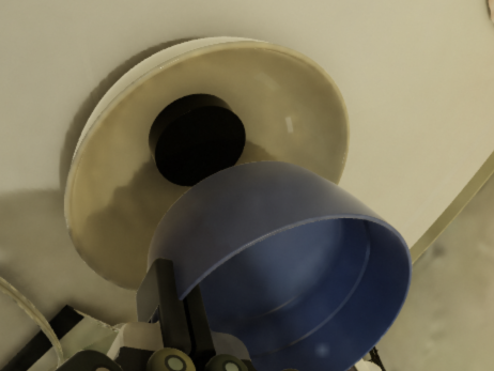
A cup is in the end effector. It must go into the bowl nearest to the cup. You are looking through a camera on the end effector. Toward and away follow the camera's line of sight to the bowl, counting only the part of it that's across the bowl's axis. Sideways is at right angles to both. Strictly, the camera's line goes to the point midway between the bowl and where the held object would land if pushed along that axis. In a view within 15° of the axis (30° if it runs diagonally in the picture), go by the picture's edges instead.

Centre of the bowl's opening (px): [222, 193]
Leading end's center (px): [249, 250]
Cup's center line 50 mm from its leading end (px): [296, 326]
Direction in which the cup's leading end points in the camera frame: [-0.33, -0.35, 0.88]
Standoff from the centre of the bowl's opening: 17.6 mm
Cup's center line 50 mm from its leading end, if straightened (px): [302, 337]
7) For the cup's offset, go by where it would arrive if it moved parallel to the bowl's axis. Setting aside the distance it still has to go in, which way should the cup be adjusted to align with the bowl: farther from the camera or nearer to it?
Nearer
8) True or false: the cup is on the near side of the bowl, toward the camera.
False
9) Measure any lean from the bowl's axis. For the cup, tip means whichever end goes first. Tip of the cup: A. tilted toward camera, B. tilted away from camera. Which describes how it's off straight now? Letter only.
B
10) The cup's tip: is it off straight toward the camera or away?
Away, by 12°.
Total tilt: 12 degrees
